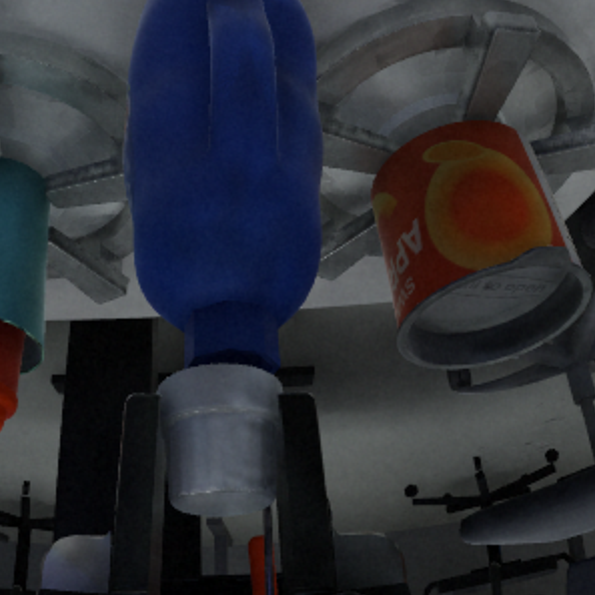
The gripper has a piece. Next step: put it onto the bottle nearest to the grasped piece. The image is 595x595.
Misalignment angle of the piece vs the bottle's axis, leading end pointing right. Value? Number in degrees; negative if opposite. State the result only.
0
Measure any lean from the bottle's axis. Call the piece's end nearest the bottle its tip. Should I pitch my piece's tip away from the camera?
No.
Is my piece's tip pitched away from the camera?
Yes.
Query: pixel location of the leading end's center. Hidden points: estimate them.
[219, 391]
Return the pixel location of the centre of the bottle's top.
[232, 370]
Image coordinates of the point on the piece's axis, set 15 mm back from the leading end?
[221, 462]
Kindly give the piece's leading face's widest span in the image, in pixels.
125 px
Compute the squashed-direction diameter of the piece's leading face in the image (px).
54 px
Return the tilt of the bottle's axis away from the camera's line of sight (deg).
65°
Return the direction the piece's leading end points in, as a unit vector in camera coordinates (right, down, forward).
[0.00, -0.73, 0.69]
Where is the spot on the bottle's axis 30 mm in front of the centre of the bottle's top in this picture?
[237, 513]
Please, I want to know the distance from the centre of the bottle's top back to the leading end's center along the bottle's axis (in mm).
6 mm
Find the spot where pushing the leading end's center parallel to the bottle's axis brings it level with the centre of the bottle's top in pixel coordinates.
[218, 365]
